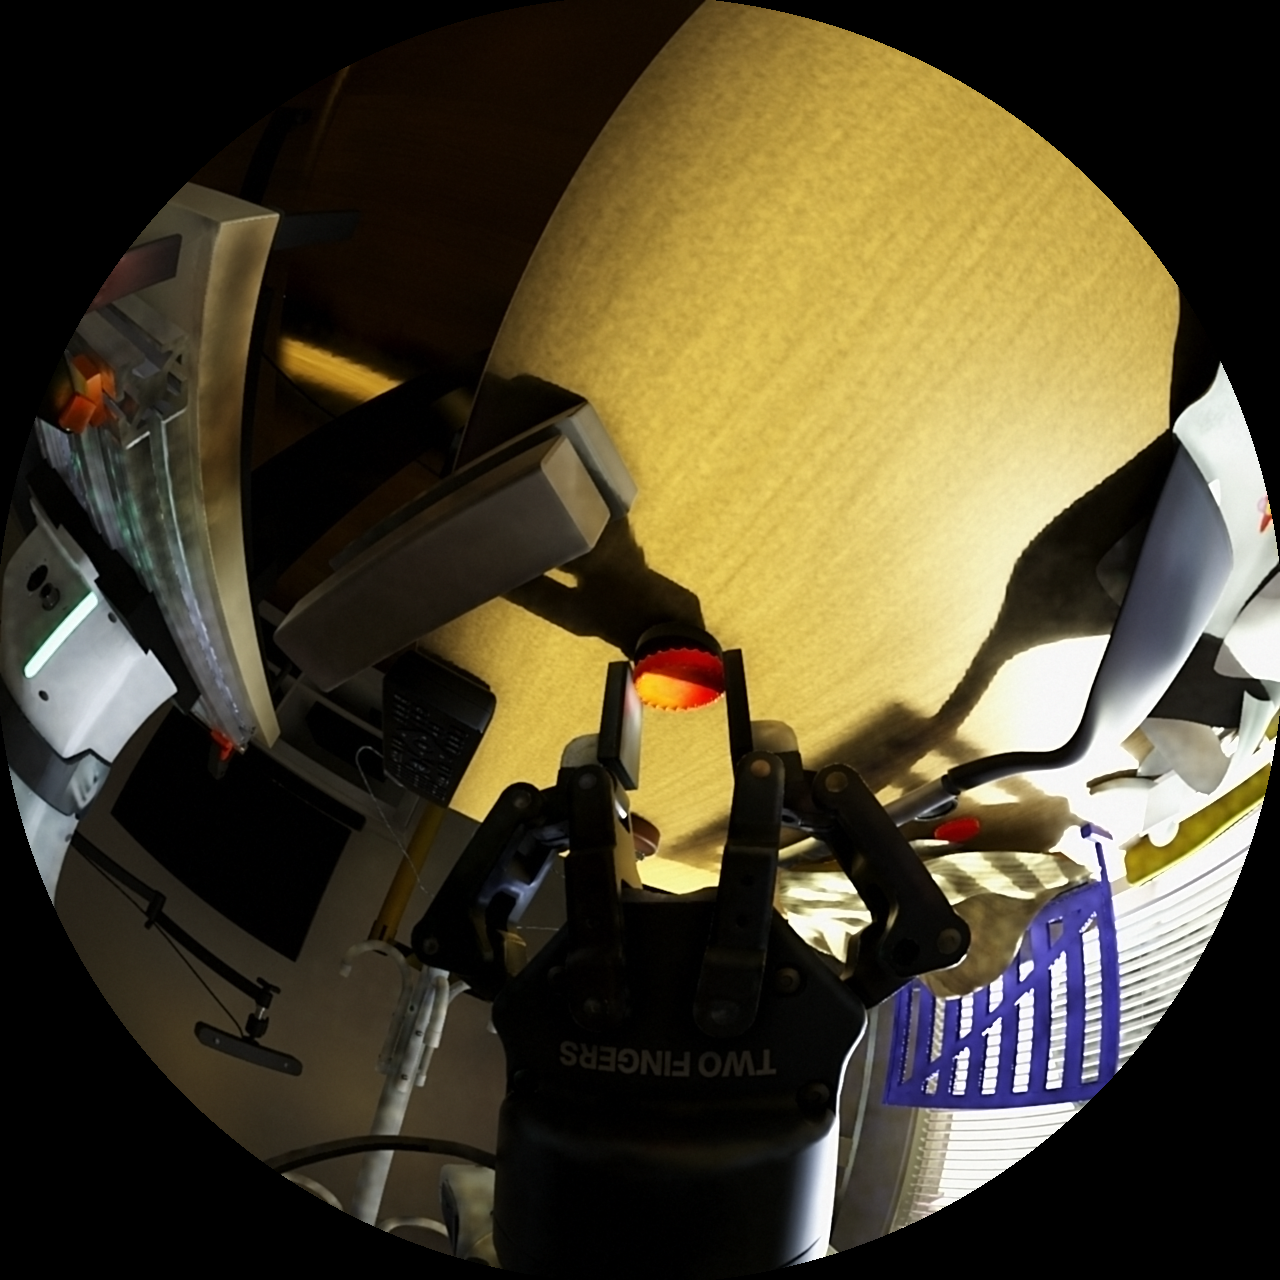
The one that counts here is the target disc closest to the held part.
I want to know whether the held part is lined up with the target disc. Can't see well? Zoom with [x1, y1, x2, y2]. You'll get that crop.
[620, 580, 790, 750]
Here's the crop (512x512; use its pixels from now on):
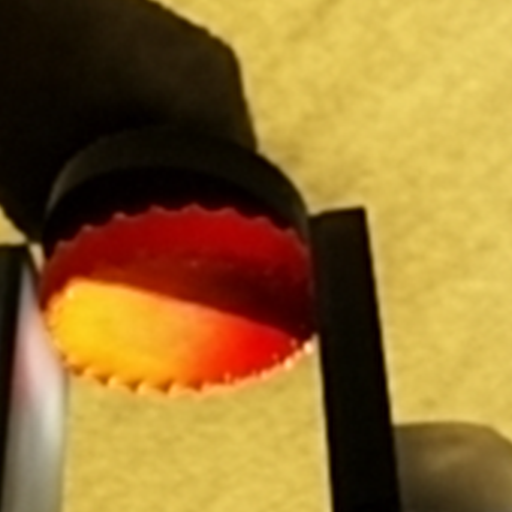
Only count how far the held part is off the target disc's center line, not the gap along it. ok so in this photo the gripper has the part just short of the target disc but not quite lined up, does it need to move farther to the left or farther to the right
farther to the left
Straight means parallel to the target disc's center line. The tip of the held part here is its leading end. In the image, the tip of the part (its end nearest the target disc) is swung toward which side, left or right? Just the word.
left
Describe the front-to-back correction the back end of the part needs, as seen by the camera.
Leaning toward the camera
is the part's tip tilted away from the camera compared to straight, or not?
no
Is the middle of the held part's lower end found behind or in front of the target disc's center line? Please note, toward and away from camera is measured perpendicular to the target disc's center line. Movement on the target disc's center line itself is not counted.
in front
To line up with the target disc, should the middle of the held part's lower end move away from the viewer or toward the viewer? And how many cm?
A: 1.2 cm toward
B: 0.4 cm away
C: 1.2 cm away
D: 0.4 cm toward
B
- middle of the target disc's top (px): (173,264)
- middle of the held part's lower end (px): (178,282)
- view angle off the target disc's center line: 49 deg
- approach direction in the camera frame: [0.20, -0.70, 0.69]
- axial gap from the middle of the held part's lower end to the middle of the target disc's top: 0.6 cm
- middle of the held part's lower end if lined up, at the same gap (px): (165,304)
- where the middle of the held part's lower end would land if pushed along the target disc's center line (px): (186,242)
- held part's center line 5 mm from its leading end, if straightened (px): (172,316)
